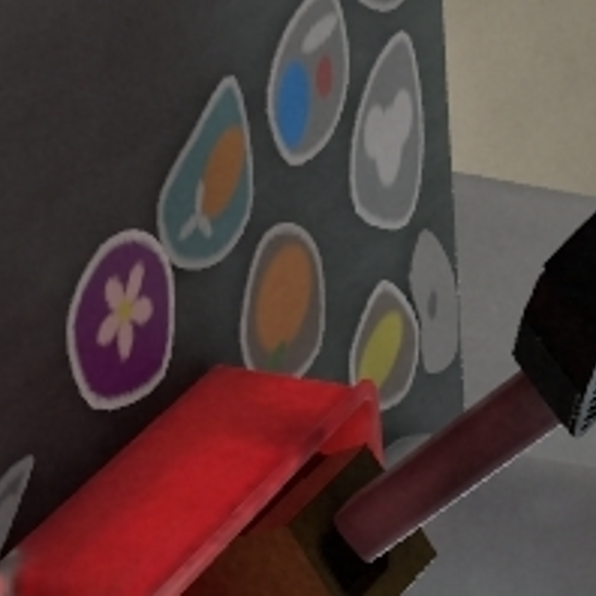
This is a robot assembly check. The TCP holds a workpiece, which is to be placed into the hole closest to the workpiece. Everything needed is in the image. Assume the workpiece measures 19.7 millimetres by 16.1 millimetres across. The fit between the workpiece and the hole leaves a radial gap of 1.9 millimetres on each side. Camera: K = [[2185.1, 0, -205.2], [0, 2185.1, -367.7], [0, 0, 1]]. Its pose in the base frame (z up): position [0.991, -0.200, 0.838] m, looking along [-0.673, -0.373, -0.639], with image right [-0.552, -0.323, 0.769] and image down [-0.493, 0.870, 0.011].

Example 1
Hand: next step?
Tilt the workpiece's rear end 15° down in the image and 5° closer to the camera, pivoting on its leading end. Move the workpiece 6.3 mm down in the image and 2.2 mm closer to the camera. Then slide it straight in.
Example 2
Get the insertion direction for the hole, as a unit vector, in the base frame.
[-0.45, 0.30, -0.84]
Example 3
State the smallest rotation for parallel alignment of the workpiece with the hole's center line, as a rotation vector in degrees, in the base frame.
[-14, -2, 7]
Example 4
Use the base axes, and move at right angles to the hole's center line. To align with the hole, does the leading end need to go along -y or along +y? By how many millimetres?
+y, 6.3 mm
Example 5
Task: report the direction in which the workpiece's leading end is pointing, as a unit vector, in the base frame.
[-0.43, 0.55, -0.71]
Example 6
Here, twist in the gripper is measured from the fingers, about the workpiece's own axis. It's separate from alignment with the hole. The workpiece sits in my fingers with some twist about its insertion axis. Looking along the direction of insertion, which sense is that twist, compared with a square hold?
Counterclockwise
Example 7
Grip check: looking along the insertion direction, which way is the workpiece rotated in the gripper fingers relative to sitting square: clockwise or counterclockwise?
Counterclockwise
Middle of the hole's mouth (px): (355, 553)
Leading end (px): (362, 527)
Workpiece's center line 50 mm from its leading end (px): (471, 448)
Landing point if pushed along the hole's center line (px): (353, 530)
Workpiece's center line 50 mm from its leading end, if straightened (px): (481, 496)
